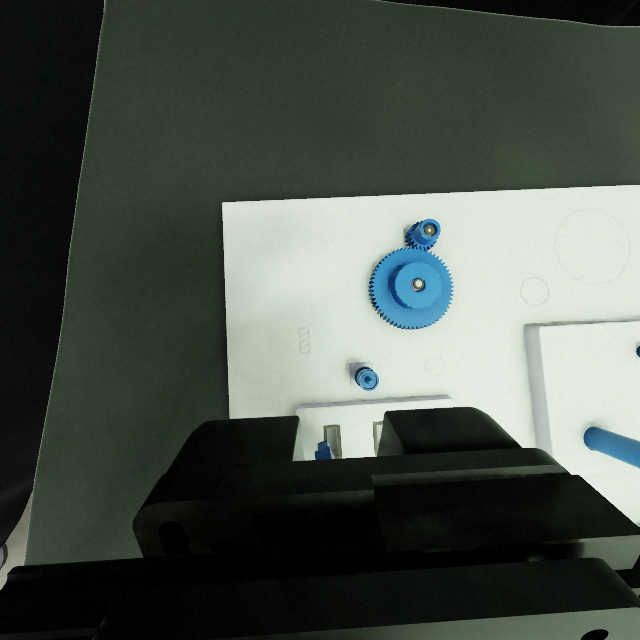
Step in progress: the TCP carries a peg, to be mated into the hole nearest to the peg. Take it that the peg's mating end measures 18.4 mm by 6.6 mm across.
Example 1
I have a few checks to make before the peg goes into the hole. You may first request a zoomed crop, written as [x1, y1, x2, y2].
[270, 390, 370, 490]
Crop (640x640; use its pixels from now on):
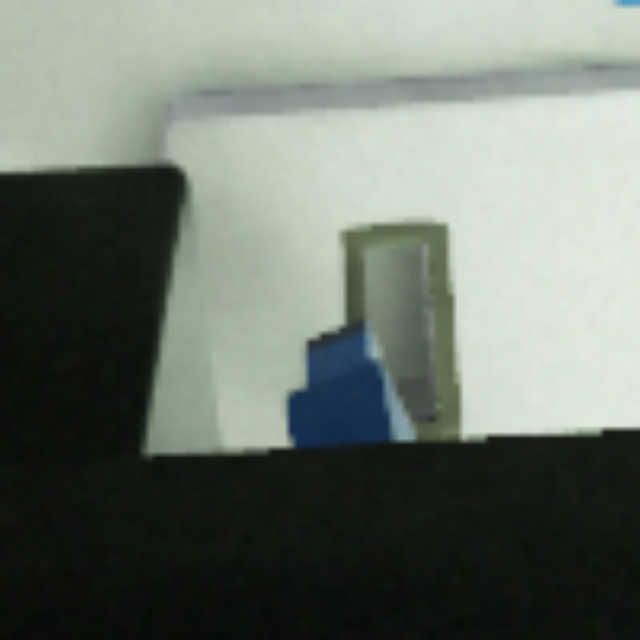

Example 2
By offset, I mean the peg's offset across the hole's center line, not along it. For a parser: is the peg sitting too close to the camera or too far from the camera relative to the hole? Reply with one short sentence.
It is too close to the camera.

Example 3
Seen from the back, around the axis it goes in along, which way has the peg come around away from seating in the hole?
Counterclockwise

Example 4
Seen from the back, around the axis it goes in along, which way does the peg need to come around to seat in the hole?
Clockwise

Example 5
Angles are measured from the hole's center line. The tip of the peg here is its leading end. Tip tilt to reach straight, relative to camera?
8° away from the camera.

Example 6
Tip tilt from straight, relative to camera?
8° toward the camera.

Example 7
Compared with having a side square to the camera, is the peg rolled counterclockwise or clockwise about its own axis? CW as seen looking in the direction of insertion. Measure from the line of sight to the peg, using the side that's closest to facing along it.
counterclockwise

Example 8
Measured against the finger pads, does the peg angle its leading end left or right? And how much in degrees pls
Hard to tell from this view: probably between 21° left and 14° right. I'd look again from closer, or from another side.
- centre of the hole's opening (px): (401, 334)
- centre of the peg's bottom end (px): (369, 410)
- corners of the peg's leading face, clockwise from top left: (303, 340), (365, 316), (433, 479), (372, 503)
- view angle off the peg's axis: 34°
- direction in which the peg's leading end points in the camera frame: [-0.02, -0.09, 1.00]
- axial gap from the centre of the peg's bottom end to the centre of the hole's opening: 19.9 mm
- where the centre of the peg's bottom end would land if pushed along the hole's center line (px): (359, 324)
